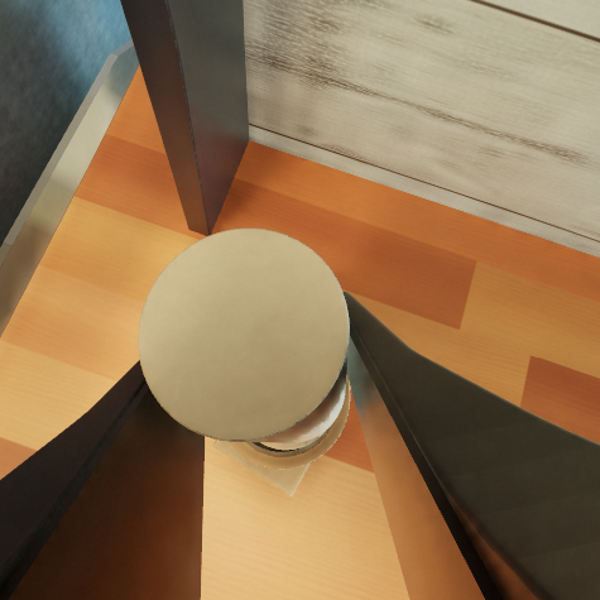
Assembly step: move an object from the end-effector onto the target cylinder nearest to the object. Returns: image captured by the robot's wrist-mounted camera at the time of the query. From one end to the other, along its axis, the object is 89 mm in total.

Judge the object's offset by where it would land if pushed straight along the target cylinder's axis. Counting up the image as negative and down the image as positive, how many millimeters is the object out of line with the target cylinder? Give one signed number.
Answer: -2.0 mm

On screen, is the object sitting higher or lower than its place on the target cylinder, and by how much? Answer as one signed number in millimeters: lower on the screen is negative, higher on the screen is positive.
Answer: +2.0 mm

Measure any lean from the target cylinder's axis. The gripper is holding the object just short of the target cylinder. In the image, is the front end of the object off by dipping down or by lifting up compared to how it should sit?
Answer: down

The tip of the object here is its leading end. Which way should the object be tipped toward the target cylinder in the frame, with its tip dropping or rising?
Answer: rising

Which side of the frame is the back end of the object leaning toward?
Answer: Left

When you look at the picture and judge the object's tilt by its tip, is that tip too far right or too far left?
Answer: The tip is too far right.

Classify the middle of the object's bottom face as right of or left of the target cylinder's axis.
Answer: Right

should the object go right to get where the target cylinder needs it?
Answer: no
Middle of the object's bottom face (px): (293, 386)
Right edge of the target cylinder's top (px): (338, 394)
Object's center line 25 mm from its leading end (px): (285, 377)
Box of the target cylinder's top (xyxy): [234, 341, 338, 449]

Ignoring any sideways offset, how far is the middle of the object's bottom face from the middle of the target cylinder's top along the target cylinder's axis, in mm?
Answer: Hard to tell from nearly end-on: roughly 0 to 16 mm. A look from the side would help.
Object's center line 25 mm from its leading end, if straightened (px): (297, 383)
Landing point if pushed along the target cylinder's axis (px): (292, 386)
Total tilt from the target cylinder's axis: 8°
